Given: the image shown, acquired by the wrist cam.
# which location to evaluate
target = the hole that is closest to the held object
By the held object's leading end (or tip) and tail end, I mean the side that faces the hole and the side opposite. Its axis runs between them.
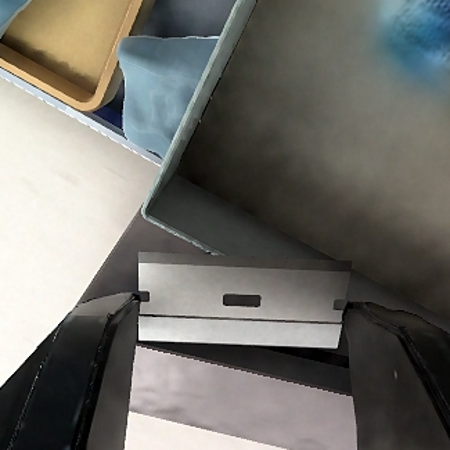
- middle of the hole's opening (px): (312, 354)
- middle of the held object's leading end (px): (237, 344)
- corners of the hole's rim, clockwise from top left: (215, 325), (409, 370), (412, 383), (212, 336)
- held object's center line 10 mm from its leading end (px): (241, 300)
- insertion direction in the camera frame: [-0.17, 0.83, 0.53]
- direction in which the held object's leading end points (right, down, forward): [-0.05, 0.86, 0.51]
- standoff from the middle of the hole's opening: 3.3 mm
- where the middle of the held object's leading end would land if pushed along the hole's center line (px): (234, 356)
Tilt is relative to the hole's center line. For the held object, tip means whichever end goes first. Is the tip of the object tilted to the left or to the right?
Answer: The tip is tilted to the right.
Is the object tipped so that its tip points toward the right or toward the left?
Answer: Its tip points toward the right.
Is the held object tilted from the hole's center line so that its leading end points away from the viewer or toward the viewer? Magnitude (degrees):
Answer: 0°
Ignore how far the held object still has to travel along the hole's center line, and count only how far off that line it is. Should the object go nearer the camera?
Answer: No
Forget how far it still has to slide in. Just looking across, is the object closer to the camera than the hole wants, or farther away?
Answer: closer
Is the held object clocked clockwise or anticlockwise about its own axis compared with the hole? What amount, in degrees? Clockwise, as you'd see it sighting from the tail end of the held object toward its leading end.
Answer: 8° anticlockwise
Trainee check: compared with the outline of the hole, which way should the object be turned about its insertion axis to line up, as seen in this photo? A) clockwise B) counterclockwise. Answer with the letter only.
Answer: A
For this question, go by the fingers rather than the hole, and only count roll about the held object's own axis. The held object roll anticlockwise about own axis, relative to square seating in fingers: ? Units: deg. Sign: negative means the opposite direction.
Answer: 1
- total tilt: 7°
